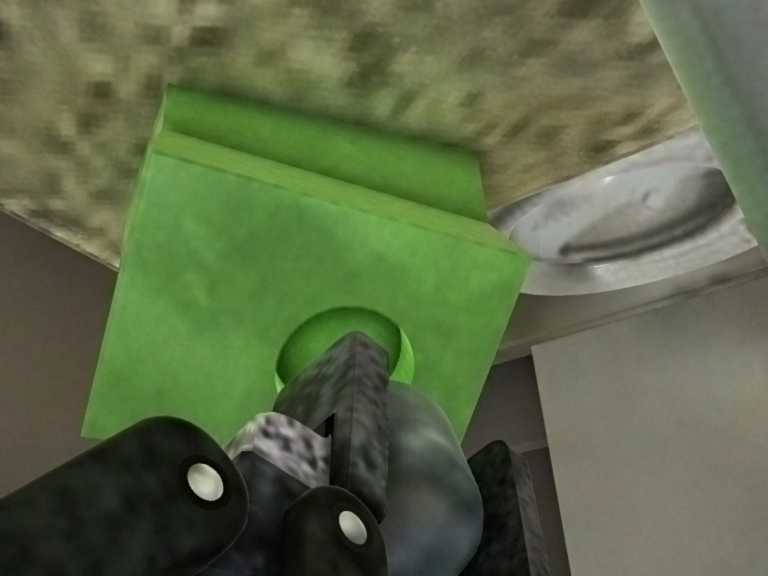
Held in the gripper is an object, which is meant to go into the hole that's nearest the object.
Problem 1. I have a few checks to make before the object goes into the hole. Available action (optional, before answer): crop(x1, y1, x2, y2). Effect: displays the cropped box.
crop(170, 206, 540, 576)
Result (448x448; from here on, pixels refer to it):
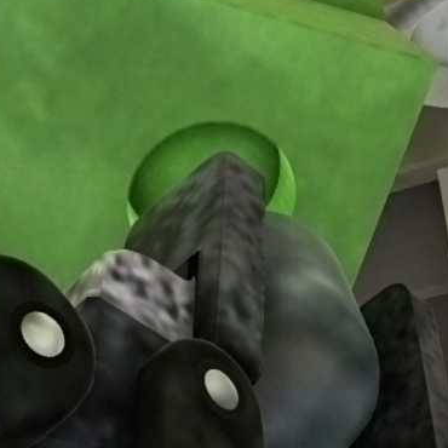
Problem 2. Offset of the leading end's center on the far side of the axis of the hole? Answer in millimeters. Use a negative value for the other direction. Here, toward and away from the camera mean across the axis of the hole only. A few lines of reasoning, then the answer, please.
Leading end at (243, 302), hole at (212, 200)
Gap along the axis ≈ 41.0 mm
Pushed straight in, it lands at (205, 188)
Its miss has a component of 14.0 px to the near side
Scale that way ≈ 4.71 px/mm
Offset = 14.0 / 4.71 = 3.0 mm
Answer: -3.0
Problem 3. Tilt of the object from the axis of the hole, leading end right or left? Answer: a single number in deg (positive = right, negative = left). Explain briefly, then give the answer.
Leading end at (243, 302)
20 mm back along its center line: (262, 388)
If it were straight, that would be at (271, 385)
The difference has a component of 9.8 px left
At about 7.9 px/mm, that's 9.8 / 7.9 = 1.2 mm
Its back end leans asin(1.2 / 20) = 3° that way, so its leading end points right
Answer: 3
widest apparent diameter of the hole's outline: 170 px
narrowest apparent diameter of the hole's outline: 151 px
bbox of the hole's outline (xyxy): [127, 120, 294, 275]
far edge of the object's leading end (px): (271, 383)
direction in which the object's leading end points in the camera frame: [-0.13, -0.34, 0.93]
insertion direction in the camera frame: [-0.19, -0.32, 0.93]
